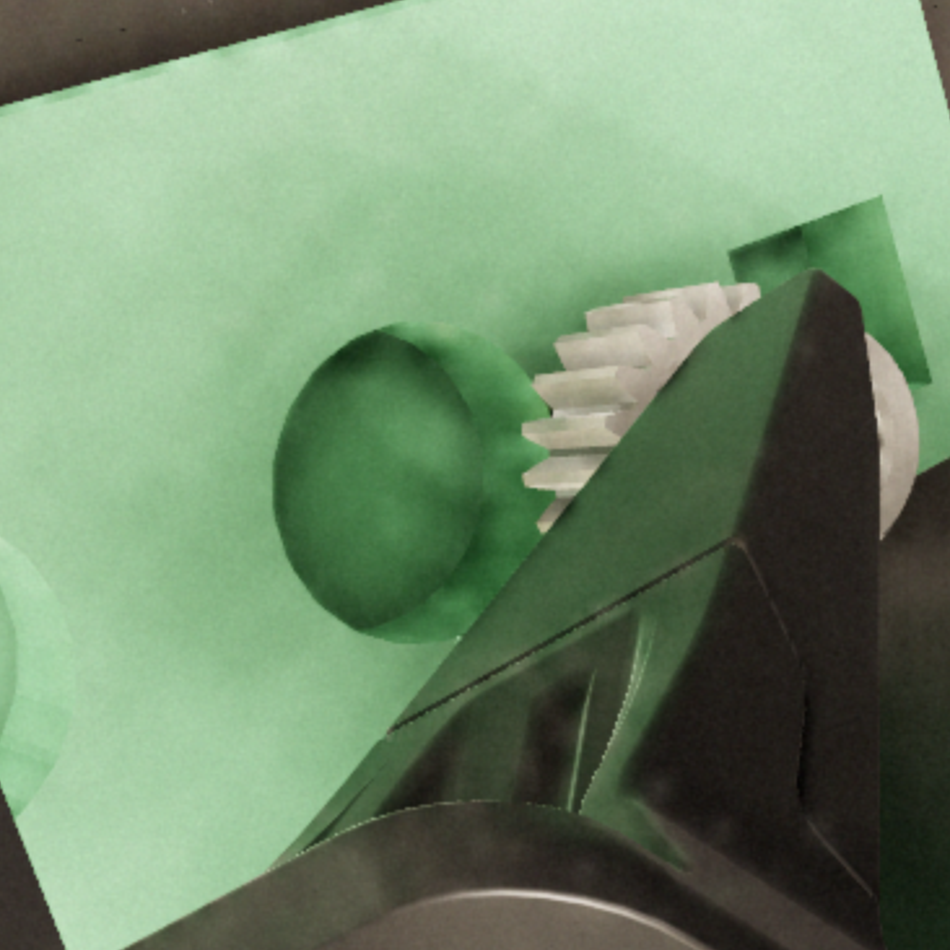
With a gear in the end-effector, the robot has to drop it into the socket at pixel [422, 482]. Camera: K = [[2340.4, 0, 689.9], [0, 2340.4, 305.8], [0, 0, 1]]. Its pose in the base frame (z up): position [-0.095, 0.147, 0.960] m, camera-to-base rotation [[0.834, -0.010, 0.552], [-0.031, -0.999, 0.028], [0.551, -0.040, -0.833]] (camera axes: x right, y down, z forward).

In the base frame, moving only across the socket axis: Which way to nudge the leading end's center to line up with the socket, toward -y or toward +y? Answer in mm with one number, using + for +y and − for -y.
-1.7
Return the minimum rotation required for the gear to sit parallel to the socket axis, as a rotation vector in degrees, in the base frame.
[3, -3, 0]
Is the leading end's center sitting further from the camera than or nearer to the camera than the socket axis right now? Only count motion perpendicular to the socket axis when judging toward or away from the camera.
further
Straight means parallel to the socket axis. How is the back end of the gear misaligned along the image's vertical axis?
Tilted up
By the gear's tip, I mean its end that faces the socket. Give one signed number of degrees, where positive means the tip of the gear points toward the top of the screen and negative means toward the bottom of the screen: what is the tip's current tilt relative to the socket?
-3
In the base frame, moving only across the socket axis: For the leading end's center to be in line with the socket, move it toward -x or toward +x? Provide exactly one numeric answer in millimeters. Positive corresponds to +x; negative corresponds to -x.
-14.2
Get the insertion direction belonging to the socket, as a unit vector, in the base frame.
[0.00, 0.00, -1.00]
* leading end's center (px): (653, 451)
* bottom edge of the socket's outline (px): (415, 644)
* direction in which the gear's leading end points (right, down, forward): [-0.59, 0.09, 0.80]
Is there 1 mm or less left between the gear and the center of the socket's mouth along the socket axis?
no
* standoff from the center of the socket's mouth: 9.2 mm
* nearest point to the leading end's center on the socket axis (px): (482, 485)
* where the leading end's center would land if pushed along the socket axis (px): (588, 449)
